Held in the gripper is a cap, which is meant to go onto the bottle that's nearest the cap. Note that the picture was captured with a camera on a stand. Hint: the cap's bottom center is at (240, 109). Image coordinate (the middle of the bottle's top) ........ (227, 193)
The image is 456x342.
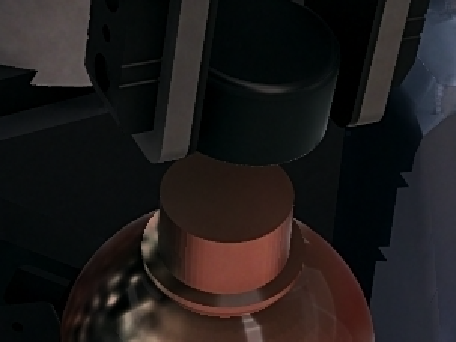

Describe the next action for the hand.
Tilt the cap's back end 6 degrees left and 5 degrees towards the camera, pivoting on its bottom. Move the cap 1.5 mm left and 3.8 mm away from the camera. Then push it straight on.
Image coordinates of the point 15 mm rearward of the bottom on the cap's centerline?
(255, 42)
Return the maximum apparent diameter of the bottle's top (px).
135 px
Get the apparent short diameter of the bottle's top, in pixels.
96 px
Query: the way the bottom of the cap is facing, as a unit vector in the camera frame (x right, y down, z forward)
[-0.20, 0.74, 0.64]
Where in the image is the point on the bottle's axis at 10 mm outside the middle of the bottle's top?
(229, 154)
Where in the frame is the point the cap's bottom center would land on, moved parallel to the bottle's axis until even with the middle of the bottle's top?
(234, 208)
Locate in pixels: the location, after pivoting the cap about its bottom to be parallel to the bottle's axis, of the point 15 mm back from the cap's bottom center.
(245, 46)
